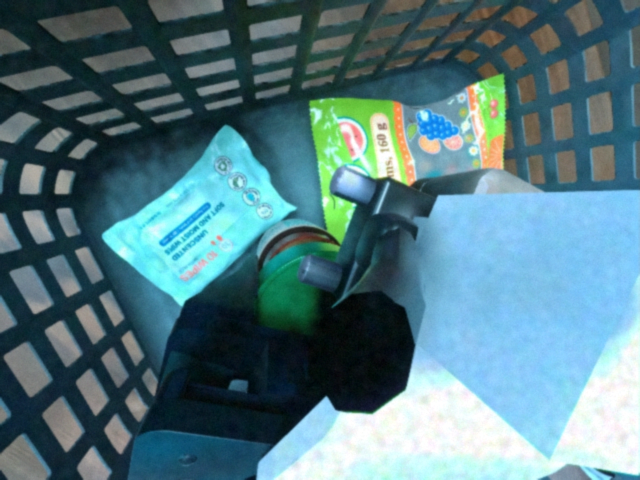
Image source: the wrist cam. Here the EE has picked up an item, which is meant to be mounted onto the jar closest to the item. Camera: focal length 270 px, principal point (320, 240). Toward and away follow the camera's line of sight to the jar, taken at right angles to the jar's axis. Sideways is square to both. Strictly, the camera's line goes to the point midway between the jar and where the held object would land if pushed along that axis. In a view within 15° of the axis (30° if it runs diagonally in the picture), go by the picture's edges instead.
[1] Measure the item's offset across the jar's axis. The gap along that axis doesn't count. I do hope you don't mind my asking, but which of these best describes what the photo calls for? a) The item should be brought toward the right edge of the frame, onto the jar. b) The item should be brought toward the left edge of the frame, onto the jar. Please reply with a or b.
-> a
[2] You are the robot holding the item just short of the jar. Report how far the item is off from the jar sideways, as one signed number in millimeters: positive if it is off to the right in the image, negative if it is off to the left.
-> -4 mm
